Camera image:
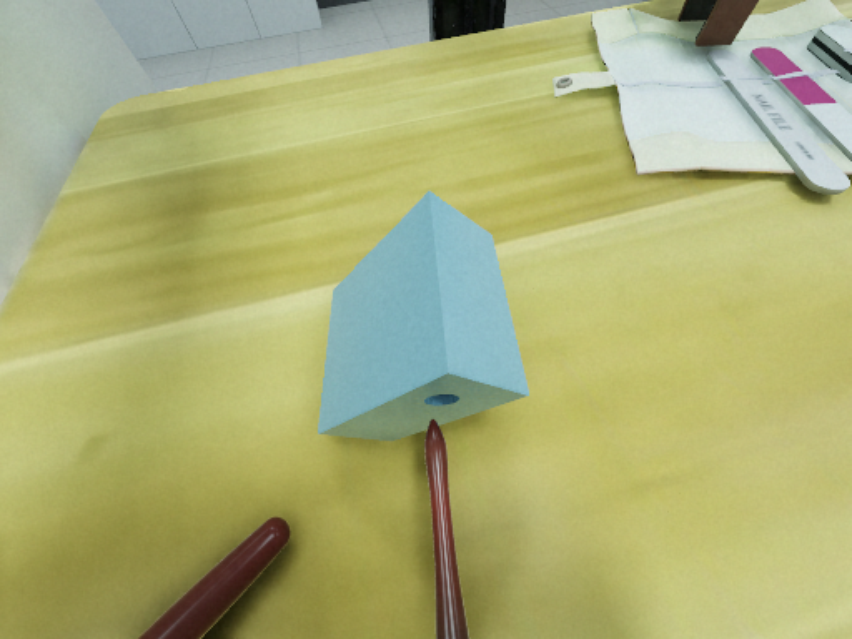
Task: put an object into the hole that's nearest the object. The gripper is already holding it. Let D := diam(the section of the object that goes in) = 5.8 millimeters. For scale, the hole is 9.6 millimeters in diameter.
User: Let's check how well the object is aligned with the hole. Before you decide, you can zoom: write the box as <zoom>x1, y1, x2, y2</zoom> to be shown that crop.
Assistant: <zoom>300, 380, 490, 570</zoom>
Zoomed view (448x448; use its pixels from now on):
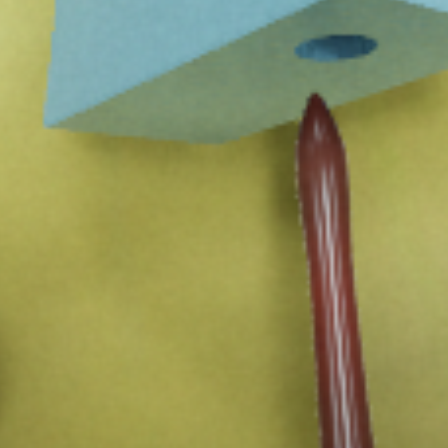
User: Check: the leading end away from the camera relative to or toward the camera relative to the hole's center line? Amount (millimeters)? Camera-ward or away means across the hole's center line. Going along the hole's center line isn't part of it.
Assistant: Away, 1.5 mm
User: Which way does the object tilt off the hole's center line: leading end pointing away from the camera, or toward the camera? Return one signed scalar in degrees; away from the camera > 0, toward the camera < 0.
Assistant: -2
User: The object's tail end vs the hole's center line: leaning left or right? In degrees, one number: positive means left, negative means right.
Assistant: -1
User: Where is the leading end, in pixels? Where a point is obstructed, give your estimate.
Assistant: [314, 91]
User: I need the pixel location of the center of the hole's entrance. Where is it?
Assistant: [336, 48]
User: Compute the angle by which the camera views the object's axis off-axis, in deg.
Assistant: 77°
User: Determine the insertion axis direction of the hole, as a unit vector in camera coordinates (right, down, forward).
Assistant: [-0.06, -0.85, 0.52]
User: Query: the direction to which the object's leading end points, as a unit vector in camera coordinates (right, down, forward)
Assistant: [-0.08, -0.86, 0.50]
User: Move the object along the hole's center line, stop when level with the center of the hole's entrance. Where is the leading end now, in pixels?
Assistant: [312, 54]
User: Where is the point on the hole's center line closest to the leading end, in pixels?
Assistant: [339, 85]
